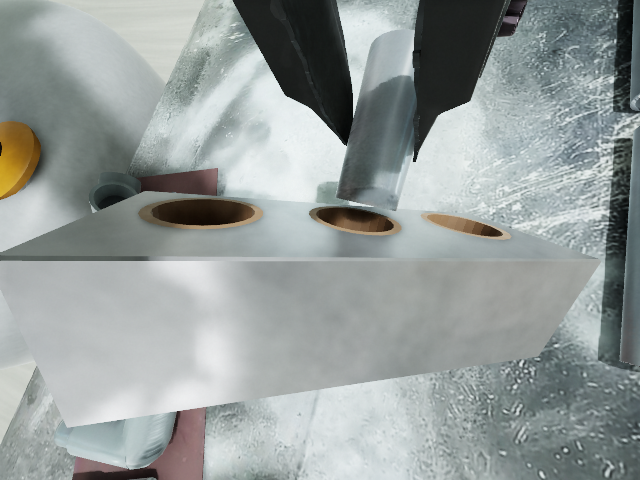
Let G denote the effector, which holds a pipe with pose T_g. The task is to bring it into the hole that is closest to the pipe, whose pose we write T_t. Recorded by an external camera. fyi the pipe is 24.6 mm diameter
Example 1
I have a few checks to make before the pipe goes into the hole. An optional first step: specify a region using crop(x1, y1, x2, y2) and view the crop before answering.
crop(200, 0, 520, 320)
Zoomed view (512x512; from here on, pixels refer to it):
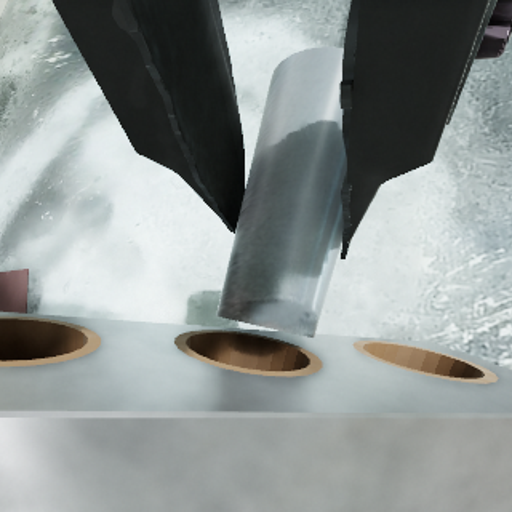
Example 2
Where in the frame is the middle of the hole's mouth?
[247, 349]
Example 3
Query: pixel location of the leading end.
[264, 326]
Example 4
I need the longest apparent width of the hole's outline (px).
126
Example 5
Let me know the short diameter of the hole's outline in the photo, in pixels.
33
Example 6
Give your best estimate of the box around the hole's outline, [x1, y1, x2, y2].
[185, 332, 310, 371]
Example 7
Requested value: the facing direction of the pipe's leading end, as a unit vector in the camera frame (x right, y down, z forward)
[-0.22, 0.95, 0.21]
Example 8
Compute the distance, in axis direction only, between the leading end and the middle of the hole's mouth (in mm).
2.9
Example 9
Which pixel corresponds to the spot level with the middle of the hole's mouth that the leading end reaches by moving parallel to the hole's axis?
[261, 337]
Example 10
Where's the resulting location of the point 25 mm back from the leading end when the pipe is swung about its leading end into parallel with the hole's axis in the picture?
[286, 218]
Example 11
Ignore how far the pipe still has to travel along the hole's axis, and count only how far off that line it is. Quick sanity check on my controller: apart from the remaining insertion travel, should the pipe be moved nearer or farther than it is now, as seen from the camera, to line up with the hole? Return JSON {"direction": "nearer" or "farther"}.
{"direction": "nearer"}
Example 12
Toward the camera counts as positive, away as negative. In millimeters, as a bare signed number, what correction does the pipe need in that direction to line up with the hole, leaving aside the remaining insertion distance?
13.3
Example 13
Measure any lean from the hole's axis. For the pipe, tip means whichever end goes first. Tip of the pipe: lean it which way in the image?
Right
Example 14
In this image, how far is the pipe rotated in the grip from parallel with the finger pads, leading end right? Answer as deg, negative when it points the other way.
0
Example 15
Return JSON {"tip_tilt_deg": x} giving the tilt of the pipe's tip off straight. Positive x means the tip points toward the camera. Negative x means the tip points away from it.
{"tip_tilt_deg": 10}
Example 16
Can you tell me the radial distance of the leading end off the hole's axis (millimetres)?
13.6
